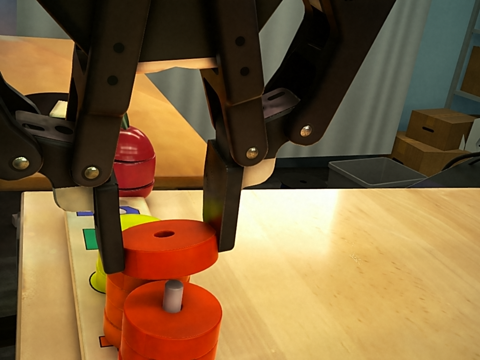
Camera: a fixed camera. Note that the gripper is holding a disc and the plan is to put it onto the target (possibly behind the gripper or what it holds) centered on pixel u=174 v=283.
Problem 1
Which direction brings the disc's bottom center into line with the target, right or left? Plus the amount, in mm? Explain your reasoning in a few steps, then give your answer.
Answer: Bottom at (168, 260), target at (174, 283)
Gap along the axis ≈ 8.2 mm
Pushed straight on, it lands at (166, 279)
Its miss has a component of 8.7 px left
Scale that way ≈ 2.72 px/mm
Offset = 8.7 / 2.72 = 3.2 mm
Final answer: Right, 3.2 mm
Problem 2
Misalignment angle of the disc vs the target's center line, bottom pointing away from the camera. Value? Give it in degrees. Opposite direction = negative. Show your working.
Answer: If it were straight, the disc would be seen about 59° from end-on
It's seen about 70° from end-on
Its rear end leans 70 - 59 = 11° away from the camera, so its bottom points toward the camera
Final answer: -11
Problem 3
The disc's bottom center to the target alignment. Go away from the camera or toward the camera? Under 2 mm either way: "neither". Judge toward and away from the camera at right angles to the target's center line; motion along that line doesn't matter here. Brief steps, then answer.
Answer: Bottom at (168, 260), target at (174, 283)
Gap along the axis ≈ 8.2 mm
Pushed straight on, it lands at (166, 279)
Its miss has a component of 3.8 px away from the camera
Scale that way ≈ 1.51 px/mm
Offset = 3.8 / 1.51 = 2.5 mm
Final answer: Toward
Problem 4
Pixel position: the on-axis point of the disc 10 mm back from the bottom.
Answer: (166, 234)
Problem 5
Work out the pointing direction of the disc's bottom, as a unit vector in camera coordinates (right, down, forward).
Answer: [0.05, 0.98, 0.21]
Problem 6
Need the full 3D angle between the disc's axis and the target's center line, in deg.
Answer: 14 degrees
